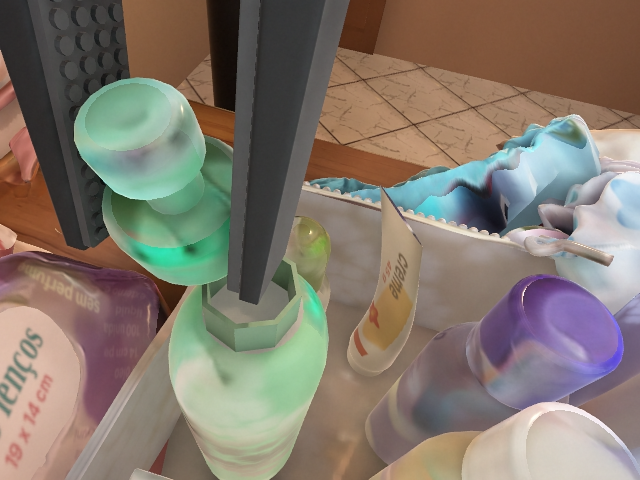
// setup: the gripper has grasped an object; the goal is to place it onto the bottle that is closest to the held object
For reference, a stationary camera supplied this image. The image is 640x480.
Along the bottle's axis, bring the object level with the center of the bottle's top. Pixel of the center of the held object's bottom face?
(201, 251)
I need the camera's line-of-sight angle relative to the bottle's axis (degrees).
32.7°
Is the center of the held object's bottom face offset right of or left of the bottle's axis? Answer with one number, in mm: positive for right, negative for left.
-12.6
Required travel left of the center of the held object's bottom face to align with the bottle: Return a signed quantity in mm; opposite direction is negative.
-12.6
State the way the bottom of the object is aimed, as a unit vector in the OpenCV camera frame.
[-0.02, 0.38, 0.92]
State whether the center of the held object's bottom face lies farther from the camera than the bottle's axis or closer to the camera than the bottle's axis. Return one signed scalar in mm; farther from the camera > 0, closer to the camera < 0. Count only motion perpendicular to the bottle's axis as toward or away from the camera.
12.3
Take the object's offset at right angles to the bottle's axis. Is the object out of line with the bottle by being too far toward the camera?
No
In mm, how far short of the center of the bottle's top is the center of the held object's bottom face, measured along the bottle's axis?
11.8 mm
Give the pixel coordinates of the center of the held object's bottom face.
(197, 224)
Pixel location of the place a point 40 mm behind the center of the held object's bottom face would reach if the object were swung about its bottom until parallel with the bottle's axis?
(175, 80)
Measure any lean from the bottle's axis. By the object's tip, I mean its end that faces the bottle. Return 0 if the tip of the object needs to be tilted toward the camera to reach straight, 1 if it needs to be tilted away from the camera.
0
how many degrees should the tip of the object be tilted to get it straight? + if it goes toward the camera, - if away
+15.4°
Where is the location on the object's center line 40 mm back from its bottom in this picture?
(134, 124)
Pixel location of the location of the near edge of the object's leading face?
(204, 285)
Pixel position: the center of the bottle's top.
(251, 283)
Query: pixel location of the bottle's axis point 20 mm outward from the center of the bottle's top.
(251, 236)
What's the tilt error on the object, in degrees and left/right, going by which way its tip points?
9.7° right
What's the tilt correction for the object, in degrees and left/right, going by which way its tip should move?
9.7° left
